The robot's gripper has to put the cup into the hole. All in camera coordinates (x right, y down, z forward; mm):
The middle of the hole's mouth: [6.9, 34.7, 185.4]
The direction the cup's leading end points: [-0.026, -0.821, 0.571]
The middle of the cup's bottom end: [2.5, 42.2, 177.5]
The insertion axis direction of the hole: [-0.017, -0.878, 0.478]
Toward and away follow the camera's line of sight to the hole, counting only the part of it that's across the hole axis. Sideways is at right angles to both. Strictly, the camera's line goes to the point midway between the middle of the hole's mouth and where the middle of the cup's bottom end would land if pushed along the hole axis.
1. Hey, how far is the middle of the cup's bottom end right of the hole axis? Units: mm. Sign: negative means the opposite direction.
-4.5

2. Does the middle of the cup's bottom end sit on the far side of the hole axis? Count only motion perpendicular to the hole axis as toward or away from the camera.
No

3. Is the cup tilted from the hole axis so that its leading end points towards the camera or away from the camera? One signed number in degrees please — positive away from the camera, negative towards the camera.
6

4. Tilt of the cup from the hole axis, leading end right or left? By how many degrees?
Left, 1°
